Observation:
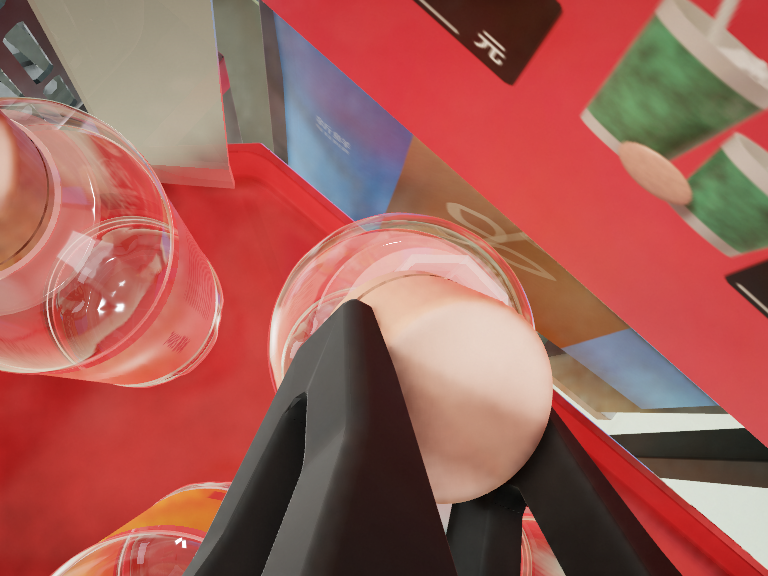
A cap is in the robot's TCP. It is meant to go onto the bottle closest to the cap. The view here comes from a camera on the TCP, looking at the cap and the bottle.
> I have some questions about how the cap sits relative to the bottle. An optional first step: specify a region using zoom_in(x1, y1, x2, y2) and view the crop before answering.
zoom_in(180, 150, 590, 560)
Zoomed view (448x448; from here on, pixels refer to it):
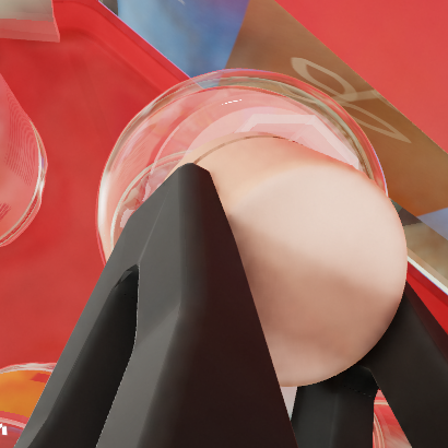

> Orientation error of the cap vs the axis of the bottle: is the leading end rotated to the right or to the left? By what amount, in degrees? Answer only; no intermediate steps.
15.9 degrees left

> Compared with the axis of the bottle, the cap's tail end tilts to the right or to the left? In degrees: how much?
15.9 degrees right

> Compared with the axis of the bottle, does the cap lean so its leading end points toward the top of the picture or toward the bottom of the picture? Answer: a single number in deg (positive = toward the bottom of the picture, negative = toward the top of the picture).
-16.7

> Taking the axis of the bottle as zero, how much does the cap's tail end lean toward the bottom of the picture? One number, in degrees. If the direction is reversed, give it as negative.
16.7

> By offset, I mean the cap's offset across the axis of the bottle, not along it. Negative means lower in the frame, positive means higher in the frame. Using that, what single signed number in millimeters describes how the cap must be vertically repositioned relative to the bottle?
+7 mm

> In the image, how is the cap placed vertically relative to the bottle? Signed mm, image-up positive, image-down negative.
-7 mm

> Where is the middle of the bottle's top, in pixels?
[284, 188]

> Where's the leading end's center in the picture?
[245, 236]

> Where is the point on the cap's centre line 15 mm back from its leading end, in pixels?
[290, 265]

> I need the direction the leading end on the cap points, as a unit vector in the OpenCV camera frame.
[-0.36, -0.17, 0.92]

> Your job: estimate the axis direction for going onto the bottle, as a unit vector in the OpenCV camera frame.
[-0.09, 0.13, 0.99]

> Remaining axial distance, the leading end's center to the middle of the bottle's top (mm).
Unclear when looking along the axis: about 3 to 19 mm. A look from the side would settle it.

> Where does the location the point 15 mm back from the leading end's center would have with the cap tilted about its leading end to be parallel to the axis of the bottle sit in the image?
[259, 230]

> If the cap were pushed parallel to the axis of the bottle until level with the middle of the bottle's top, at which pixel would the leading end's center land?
[239, 238]

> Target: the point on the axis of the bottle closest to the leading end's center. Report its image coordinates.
[293, 183]
